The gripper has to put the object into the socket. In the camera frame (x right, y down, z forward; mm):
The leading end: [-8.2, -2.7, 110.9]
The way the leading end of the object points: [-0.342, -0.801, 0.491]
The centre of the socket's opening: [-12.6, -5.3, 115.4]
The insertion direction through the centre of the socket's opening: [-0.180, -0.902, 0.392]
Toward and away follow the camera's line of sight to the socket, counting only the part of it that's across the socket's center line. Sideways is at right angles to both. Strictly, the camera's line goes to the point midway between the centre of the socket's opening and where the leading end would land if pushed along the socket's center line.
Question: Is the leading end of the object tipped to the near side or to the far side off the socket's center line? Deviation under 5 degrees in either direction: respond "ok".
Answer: Far side
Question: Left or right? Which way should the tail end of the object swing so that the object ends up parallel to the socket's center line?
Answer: Left
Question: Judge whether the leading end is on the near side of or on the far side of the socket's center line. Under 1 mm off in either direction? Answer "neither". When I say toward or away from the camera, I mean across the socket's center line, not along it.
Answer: Near side
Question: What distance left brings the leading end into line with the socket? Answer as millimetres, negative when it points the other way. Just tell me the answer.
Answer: +3.5
